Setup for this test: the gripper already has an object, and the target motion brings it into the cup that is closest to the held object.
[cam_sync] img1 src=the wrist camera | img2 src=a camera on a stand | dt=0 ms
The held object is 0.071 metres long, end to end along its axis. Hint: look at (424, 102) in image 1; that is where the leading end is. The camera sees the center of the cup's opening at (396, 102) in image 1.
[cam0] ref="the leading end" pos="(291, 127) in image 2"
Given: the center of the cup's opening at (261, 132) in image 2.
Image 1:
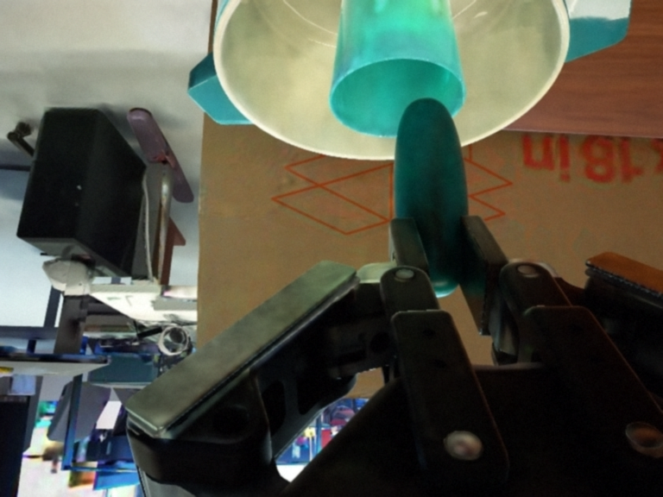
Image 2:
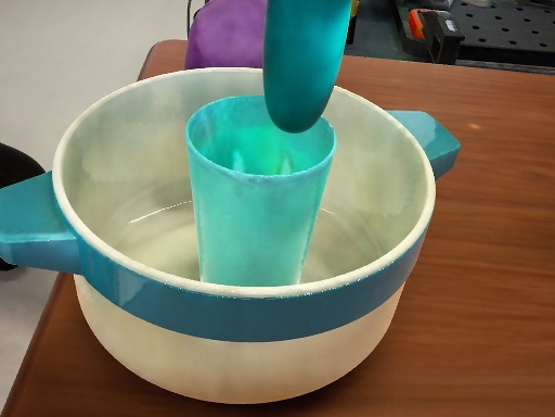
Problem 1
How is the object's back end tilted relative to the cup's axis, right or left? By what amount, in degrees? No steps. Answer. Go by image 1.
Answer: Right, 0.4 degrees
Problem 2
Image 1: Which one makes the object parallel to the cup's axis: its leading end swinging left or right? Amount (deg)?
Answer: Right, 0.4 degrees
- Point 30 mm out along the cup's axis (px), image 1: (398, 176)
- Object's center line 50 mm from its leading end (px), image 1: (431, 234)
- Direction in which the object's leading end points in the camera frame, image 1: [0.01, -0.95, 0.32]
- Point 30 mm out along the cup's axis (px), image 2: (269, 45)
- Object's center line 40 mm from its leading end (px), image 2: (307, 9)
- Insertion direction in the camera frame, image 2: [-0.09, 0.78, 0.62]
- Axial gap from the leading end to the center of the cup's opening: 1 mm
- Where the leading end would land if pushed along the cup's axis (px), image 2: (291, 131)
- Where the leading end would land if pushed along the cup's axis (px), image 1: (424, 99)
